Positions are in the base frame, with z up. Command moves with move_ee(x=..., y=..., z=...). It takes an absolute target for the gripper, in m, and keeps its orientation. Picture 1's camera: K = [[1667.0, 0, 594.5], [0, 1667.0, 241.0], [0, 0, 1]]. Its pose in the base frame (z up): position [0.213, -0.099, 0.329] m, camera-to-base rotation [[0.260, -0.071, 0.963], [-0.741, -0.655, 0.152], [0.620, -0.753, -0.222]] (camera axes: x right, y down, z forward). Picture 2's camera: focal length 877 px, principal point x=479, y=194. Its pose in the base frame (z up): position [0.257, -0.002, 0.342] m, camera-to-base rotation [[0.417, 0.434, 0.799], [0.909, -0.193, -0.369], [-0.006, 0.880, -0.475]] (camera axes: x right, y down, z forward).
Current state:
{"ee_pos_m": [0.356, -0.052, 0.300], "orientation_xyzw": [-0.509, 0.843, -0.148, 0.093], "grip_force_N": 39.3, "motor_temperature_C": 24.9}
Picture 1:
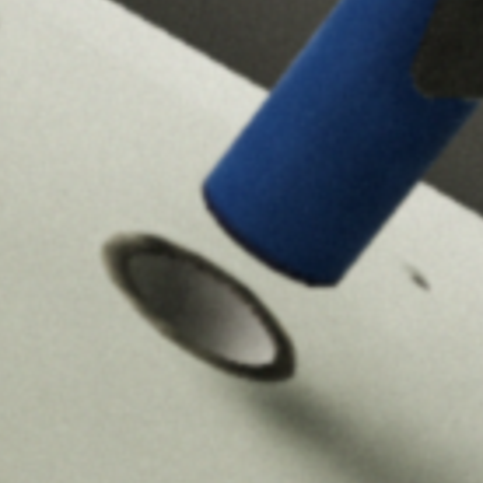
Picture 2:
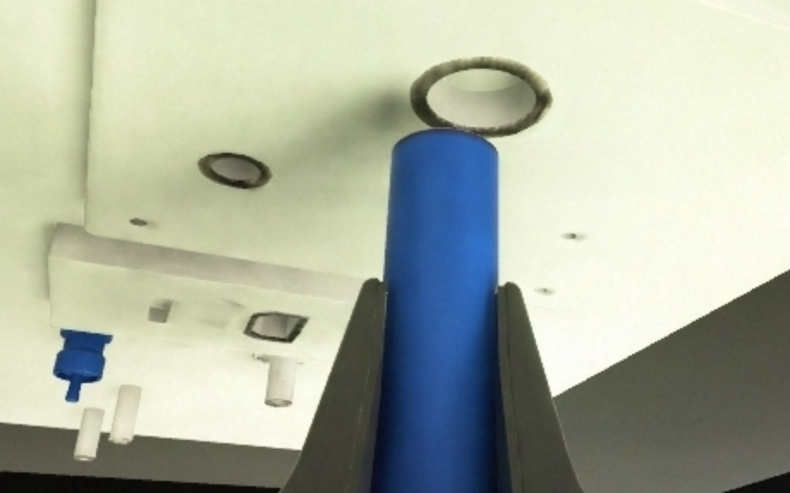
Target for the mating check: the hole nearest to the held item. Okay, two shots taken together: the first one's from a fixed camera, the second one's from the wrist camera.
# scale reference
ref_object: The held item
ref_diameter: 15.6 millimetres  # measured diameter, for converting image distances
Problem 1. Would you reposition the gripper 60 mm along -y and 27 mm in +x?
move_ee(x=0.383, y=-0.112, z=0.300)
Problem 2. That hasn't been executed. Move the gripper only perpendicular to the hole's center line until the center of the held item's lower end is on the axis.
move_ee(x=0.362, y=-0.049, z=0.300)
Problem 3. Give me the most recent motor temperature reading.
24.9 C
